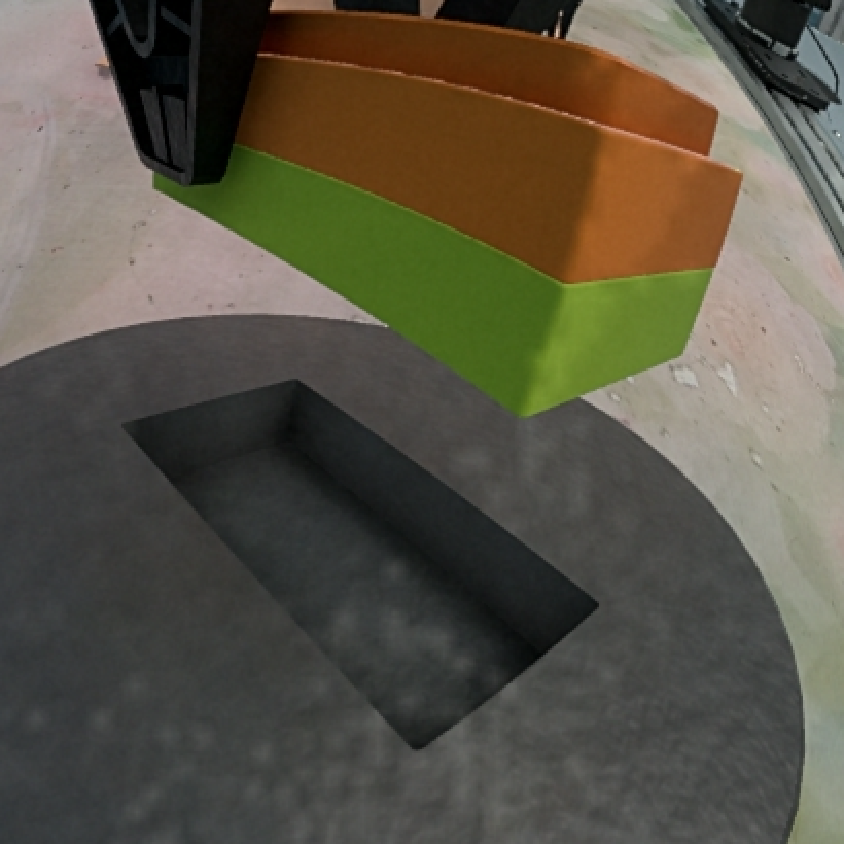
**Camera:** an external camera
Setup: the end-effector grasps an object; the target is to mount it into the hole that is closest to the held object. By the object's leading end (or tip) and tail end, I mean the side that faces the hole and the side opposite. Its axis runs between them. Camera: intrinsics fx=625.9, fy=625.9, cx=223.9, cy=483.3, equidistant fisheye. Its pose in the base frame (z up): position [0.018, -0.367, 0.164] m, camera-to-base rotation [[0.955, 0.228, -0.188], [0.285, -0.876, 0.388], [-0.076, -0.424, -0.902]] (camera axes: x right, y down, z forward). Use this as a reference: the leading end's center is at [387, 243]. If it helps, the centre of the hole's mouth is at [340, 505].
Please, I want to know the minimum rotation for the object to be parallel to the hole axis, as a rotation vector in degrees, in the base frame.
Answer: [-4, -1, 0]

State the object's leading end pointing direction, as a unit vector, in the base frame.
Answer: [0.01, -0.42, -0.91]

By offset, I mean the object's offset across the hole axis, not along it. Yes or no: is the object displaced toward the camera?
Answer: No

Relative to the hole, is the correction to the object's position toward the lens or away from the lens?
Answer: Toward the lens

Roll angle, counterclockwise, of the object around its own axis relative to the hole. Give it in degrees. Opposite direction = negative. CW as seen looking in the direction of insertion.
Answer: -2

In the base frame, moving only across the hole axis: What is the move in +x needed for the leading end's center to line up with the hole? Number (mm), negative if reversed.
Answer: -0.3

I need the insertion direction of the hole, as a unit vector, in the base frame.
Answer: [0.03, -0.49, -0.87]

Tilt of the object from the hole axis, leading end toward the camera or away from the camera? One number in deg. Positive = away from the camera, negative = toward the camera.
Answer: 4

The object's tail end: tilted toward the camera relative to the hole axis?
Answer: Yes

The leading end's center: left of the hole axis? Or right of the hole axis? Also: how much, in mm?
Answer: Right, 0.4 mm
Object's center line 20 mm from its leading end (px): [411, 71]
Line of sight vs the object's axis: 73 degrees
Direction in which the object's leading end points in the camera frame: [-0.04, 0.76, 0.65]
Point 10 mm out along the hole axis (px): [351, 445]

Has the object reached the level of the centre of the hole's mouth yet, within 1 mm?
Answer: No
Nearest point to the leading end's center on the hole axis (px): [383, 246]
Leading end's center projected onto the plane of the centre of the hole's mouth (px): [344, 498]
